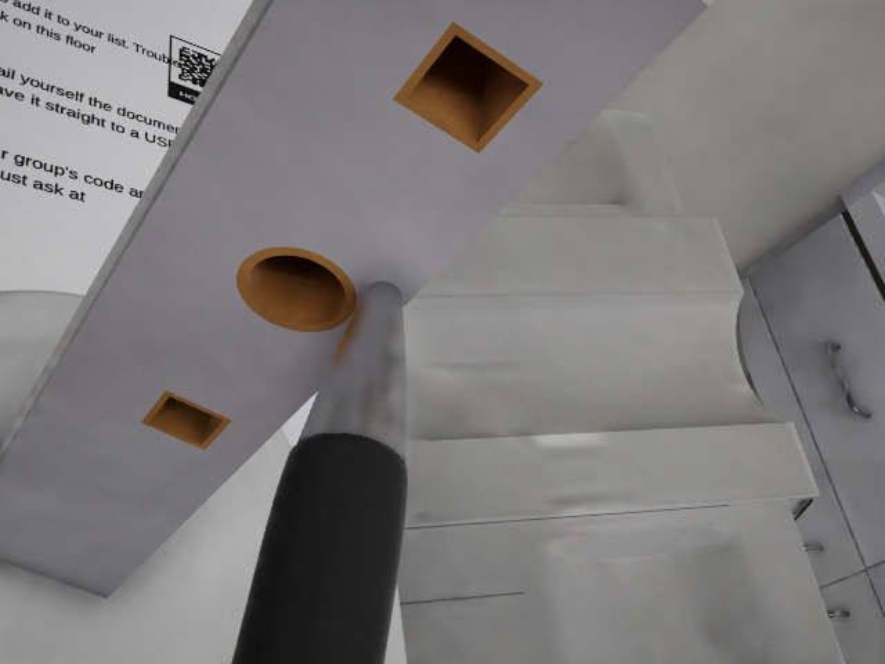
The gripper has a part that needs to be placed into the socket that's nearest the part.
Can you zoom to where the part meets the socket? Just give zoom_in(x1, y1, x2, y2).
zoom_in(160, 100, 610, 550)
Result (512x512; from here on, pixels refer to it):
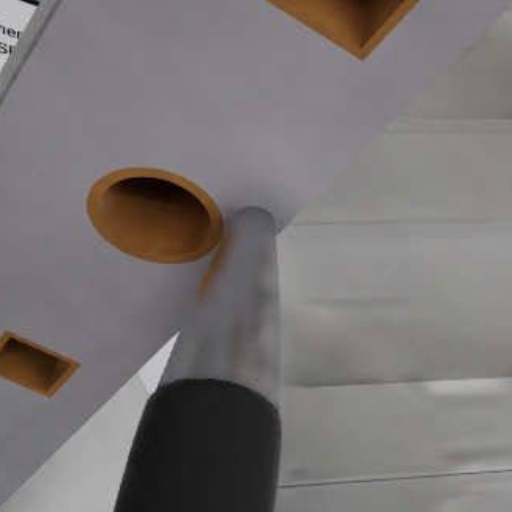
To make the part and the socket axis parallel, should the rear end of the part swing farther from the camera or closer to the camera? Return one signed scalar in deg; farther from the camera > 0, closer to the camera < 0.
-4
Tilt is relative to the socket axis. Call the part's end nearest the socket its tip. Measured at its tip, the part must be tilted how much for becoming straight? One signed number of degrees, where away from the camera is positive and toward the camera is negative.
+4°
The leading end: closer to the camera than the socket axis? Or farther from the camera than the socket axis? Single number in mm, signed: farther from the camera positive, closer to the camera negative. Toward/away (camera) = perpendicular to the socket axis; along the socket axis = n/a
-4.5
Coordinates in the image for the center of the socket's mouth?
(155, 217)
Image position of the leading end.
(255, 219)
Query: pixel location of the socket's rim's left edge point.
(99, 203)
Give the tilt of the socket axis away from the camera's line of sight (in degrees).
48
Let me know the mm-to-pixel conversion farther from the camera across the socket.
7.8
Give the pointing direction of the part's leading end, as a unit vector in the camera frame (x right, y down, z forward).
[0.12, -0.79, 0.60]
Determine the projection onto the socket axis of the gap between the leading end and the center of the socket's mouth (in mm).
1.4
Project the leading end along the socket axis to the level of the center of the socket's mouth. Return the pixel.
(257, 207)
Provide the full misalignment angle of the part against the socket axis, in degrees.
5
